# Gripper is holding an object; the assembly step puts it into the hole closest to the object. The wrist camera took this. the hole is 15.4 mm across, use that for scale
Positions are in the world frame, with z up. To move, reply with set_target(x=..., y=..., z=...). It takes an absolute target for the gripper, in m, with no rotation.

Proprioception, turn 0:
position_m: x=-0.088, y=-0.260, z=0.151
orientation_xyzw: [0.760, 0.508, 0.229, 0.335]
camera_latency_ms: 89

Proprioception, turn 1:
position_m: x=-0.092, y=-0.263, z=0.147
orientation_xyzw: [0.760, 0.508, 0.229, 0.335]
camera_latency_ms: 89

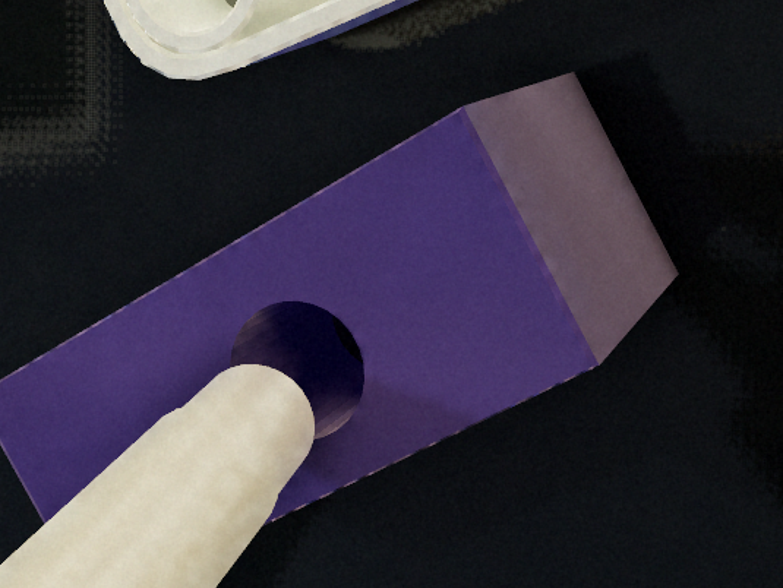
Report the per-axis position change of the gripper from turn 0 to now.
x=-0.004, y=-0.003, z=-0.004

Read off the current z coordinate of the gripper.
0.147 m
